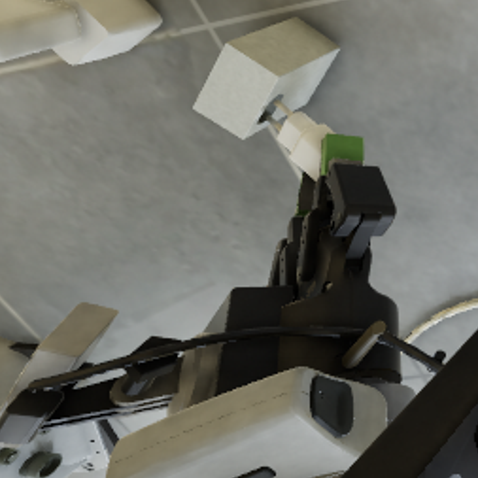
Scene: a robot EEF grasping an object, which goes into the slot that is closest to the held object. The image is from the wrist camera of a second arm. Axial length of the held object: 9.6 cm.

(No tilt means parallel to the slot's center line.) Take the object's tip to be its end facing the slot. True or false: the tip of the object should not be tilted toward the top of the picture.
True
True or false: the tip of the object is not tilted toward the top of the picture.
False
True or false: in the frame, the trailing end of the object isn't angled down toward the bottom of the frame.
False
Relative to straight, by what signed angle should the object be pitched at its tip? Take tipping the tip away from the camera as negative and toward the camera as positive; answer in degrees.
+8.4°
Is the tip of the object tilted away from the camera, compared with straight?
Yes
